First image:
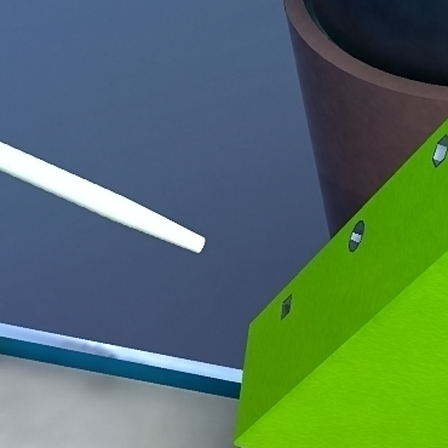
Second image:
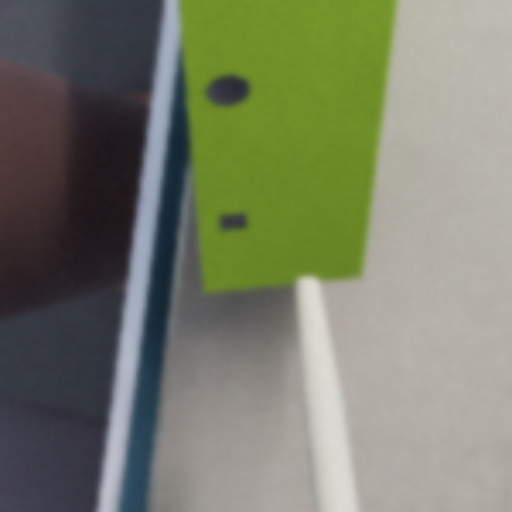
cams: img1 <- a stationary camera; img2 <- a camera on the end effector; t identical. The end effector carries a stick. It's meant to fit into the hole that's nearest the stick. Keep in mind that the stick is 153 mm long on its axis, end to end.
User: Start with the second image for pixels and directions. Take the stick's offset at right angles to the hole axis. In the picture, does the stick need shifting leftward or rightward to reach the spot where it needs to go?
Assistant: It needs shifting leftward.

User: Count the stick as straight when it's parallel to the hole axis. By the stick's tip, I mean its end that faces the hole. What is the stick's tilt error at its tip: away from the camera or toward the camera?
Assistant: The tip is off by 7° away from the camera.

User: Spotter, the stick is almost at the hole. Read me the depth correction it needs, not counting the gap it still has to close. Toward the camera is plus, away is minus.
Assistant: +9 mm

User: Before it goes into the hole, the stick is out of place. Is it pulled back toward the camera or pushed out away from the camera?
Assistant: Pushed out

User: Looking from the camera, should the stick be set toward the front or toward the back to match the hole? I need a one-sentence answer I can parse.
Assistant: It should be set toward the front.

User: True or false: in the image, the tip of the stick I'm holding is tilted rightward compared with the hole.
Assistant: True
